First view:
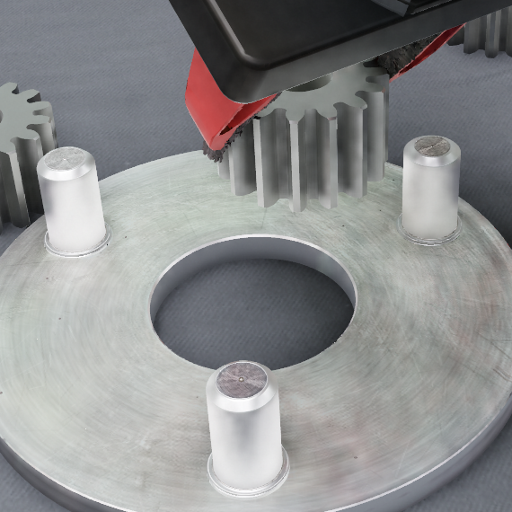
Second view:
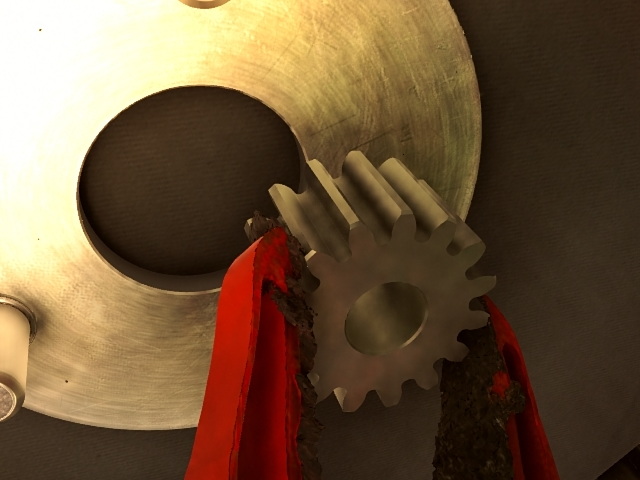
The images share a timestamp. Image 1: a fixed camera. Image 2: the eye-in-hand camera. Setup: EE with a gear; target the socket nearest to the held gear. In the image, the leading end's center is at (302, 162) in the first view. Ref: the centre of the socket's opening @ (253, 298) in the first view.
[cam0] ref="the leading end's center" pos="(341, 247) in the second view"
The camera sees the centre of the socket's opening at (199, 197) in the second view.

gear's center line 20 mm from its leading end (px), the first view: (300, 93)
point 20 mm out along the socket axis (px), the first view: (248, 234)
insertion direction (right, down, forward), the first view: [0.01, 0.82, 0.58]
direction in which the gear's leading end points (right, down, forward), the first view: [0.00, 0.83, 0.56]
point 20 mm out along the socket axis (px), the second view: (214, 242)
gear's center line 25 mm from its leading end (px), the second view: (386, 319)
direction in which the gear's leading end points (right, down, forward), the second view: [-0.29, -0.49, 0.82]
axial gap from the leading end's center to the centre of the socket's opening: 25.8 mm
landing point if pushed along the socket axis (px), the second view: (306, 191)
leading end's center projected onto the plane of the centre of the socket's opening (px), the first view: (305, 244)
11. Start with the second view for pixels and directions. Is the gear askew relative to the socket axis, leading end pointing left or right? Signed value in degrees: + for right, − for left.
-1
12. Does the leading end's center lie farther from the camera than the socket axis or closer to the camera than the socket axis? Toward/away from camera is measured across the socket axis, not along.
farther
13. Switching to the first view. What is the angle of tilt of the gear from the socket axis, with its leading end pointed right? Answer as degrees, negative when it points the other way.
0
